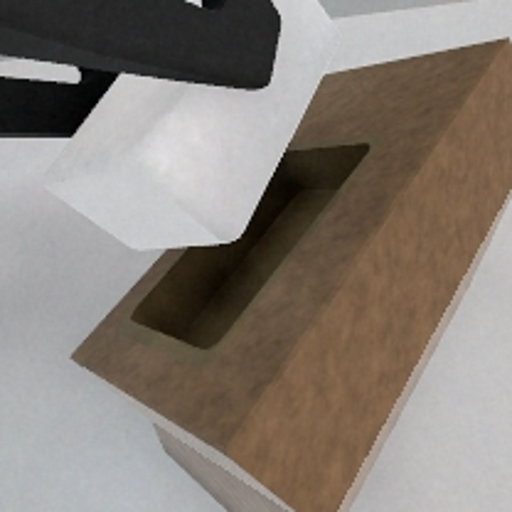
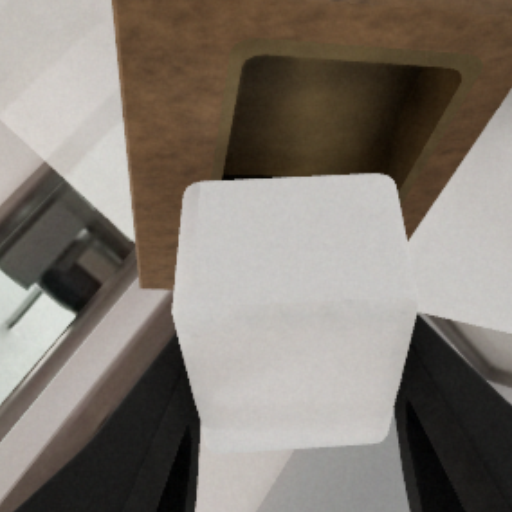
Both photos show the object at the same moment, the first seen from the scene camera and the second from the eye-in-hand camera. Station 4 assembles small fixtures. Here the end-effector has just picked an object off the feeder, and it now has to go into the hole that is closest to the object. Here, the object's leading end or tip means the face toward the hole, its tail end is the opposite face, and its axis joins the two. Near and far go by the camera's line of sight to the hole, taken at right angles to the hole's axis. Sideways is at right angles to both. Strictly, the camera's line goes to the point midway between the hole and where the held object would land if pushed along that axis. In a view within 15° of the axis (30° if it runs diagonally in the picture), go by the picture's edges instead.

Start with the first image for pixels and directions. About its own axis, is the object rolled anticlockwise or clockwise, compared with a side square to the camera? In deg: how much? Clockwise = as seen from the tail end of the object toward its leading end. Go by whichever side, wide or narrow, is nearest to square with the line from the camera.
36° anticlockwise
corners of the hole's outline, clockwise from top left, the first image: (274, 149), (374, 143), (214, 354), (125, 318)
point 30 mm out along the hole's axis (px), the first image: (162, 124)
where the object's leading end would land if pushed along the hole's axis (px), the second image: (285, 185)
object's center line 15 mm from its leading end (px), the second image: (292, 347)
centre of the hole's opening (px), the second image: (319, 161)
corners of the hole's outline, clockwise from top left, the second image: (235, 52), (468, 69), (375, 232), (214, 227)
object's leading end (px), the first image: (243, 140)
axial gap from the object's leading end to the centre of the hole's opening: 17.6 mm
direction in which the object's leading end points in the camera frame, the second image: [-0.04, -0.72, 0.69]
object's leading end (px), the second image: (289, 269)
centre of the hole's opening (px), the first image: (251, 230)
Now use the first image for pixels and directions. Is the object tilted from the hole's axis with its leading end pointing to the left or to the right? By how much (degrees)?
7° right
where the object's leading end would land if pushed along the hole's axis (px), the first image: (289, 201)
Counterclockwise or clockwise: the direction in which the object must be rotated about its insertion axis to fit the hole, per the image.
clockwise
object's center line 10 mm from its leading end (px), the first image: (210, 107)
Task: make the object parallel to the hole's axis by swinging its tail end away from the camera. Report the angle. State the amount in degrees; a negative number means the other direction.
5
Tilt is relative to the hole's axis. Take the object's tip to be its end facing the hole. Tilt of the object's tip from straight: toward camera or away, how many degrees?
Away, 5°
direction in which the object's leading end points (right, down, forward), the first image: [0.54, 0.59, 0.59]
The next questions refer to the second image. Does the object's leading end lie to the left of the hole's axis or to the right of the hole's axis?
left
